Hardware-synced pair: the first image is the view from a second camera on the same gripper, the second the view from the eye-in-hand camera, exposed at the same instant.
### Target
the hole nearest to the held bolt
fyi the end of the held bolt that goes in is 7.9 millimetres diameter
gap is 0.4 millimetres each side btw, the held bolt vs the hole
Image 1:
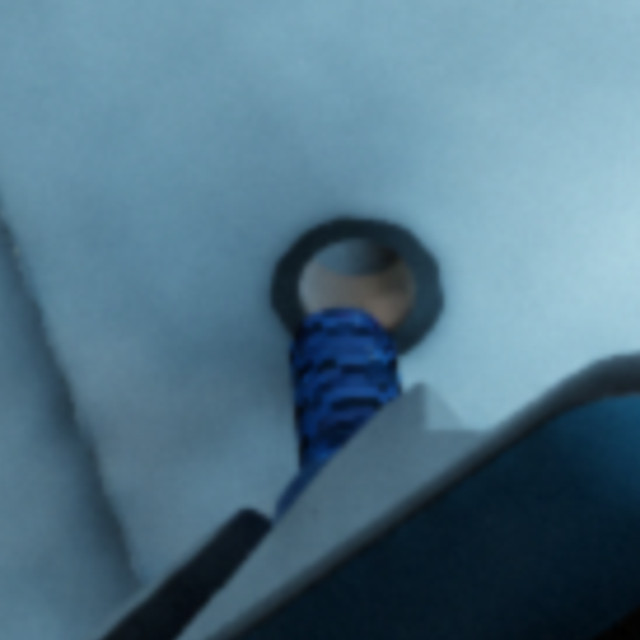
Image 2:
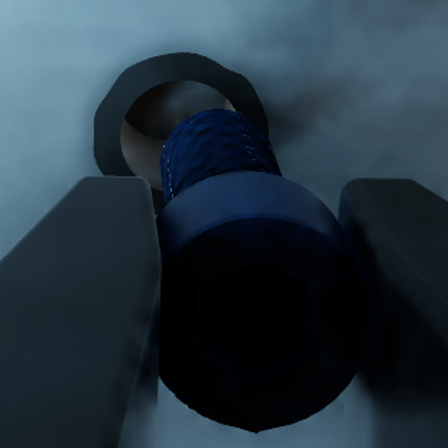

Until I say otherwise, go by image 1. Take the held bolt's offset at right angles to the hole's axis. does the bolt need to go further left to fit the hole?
no

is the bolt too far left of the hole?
yes

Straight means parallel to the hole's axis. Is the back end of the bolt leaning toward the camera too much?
No

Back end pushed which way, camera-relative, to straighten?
Toward the camera.

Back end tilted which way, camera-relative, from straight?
Away from the camera.

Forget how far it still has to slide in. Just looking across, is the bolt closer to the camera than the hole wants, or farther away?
farther away

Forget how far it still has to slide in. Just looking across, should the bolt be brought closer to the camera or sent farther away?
closer

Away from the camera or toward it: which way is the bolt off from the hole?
away

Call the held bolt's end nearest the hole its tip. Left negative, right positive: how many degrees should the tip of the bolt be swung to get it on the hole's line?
4°

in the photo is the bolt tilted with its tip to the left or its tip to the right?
left

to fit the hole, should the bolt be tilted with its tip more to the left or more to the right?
right
